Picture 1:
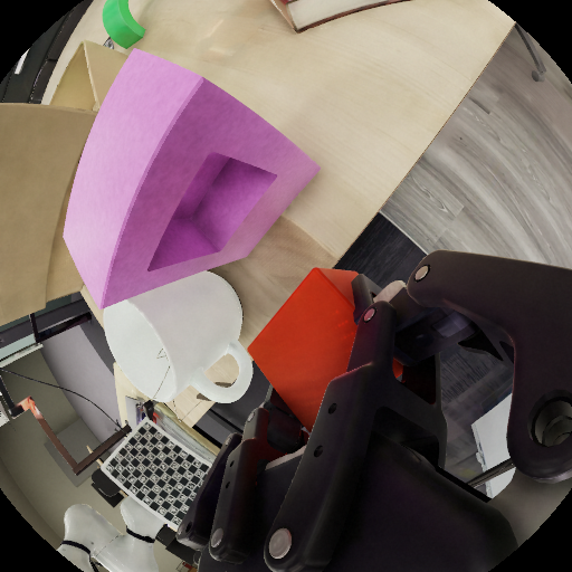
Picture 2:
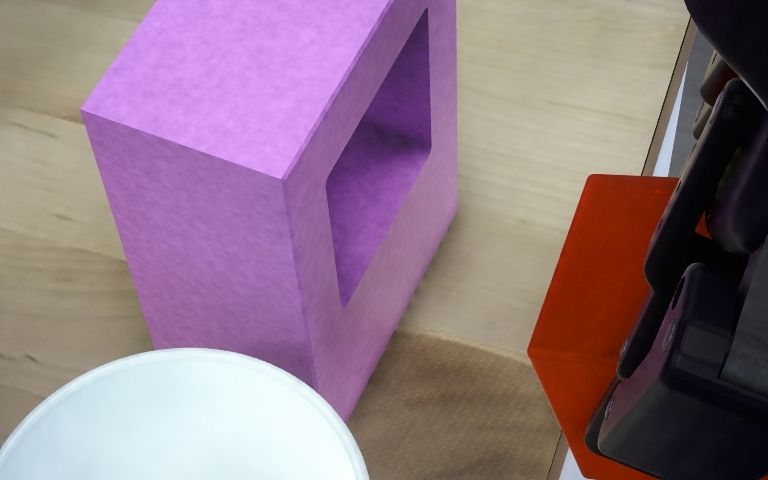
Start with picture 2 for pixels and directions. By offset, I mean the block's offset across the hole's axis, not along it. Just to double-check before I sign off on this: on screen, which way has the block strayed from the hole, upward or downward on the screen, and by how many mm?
Downward, 21.1 mm
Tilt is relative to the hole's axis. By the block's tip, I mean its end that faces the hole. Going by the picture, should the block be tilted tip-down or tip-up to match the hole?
tip-up
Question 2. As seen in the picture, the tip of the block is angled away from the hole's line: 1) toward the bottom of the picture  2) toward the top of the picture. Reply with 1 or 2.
1
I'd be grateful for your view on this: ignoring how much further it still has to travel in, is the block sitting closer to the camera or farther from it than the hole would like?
farther
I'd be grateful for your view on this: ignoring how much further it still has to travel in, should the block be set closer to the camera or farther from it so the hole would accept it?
closer
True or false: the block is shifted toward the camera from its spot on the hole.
False
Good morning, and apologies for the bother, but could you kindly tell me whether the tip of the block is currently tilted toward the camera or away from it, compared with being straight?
Away
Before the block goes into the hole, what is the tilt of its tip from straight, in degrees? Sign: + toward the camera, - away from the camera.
-13°
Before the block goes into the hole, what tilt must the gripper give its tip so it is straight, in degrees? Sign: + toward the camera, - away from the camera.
+13°
